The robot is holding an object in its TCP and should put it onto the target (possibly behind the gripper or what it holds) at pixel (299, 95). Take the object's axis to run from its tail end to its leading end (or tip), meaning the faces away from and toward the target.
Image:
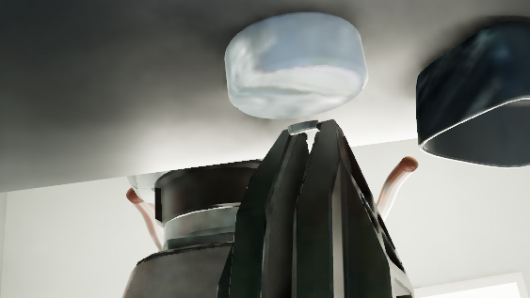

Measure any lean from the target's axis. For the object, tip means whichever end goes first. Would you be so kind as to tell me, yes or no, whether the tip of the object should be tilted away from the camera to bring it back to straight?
Yes
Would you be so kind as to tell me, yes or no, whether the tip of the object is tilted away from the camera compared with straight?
No
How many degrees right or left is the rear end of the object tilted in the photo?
7° right.
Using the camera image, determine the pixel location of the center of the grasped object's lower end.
x=302, y=123
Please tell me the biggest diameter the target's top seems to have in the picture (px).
138 px
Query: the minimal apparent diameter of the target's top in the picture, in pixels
54 px
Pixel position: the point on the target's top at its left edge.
x=232, y=106
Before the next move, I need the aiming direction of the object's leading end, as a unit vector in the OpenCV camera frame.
[-0.27, -0.96, 0.03]
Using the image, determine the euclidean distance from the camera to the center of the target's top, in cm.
11.6 cm
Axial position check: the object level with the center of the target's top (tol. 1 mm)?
no
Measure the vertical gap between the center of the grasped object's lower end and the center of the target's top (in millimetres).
7.8 mm
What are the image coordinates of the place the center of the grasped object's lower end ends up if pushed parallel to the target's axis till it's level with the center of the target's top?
x=298, y=95
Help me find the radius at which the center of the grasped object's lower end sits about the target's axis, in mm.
0.6 mm
